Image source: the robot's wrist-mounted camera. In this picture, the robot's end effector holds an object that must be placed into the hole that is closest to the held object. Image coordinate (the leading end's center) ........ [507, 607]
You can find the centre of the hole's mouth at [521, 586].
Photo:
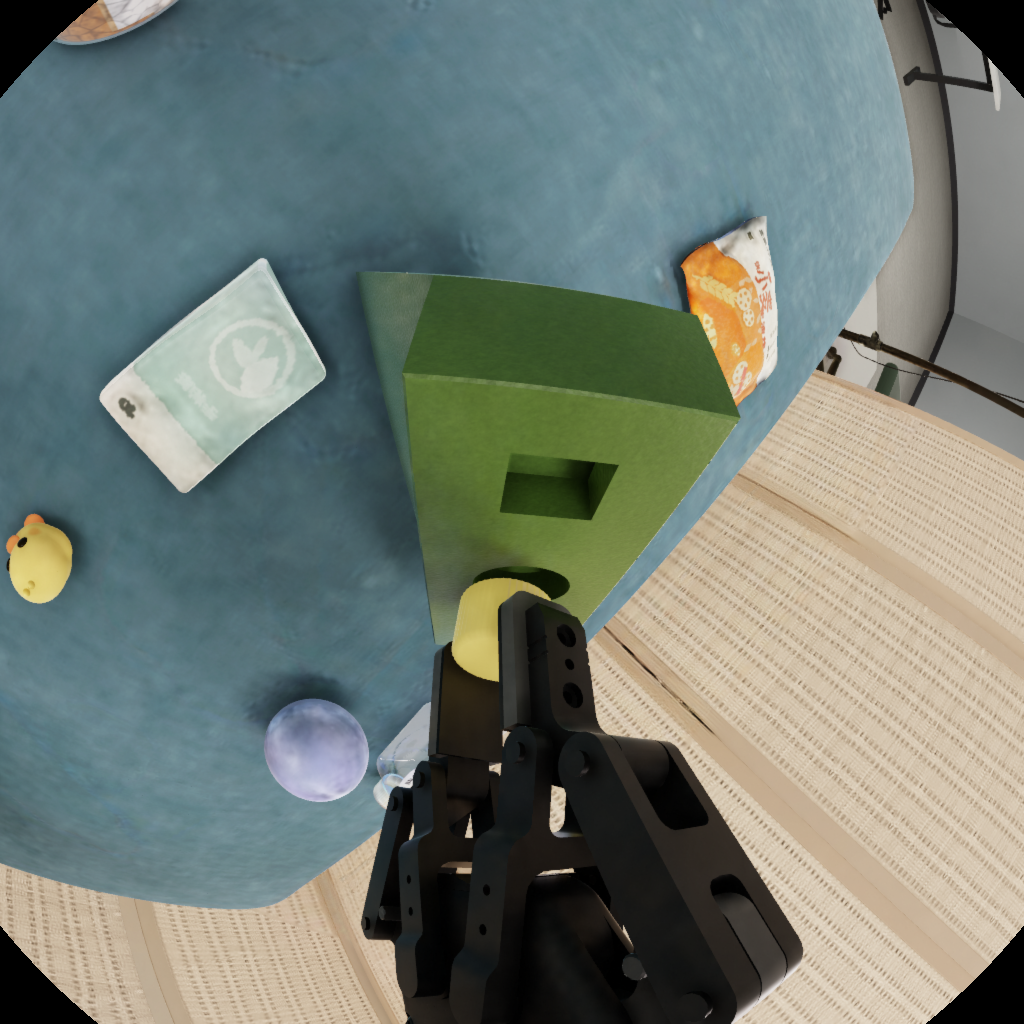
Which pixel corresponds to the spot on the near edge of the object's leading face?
[508, 577]

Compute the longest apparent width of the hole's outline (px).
97 px

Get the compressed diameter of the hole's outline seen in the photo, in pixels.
37 px

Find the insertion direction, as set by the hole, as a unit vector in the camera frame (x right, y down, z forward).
[0.03, -0.85, 0.53]

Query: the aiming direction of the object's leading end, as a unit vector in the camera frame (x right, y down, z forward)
[0.09, -0.65, 0.75]

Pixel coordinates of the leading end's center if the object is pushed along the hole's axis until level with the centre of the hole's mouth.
[507, 589]

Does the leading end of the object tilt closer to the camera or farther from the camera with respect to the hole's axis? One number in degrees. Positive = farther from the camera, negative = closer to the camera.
17

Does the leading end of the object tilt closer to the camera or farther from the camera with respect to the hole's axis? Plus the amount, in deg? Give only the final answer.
farther, 17°

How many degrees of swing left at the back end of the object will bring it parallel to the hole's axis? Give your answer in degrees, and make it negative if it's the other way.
-3

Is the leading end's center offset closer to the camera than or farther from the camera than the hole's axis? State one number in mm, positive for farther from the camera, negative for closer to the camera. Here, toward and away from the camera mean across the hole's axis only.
3.1

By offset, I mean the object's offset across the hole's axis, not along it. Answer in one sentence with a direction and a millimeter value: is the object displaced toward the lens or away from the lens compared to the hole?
It is displaced 3.1 mm away from the lens.
